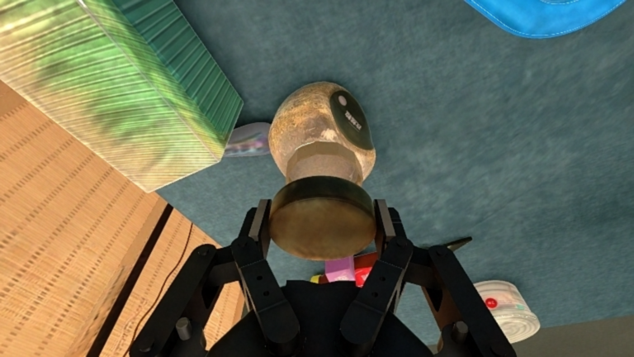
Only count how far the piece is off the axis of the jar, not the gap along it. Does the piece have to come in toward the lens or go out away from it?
out
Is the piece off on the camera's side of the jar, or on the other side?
the camera's side
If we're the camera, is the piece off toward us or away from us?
toward us
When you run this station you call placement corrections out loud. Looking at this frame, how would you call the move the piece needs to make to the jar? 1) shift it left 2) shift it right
2
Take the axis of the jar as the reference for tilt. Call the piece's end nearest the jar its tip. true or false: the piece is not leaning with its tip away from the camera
true
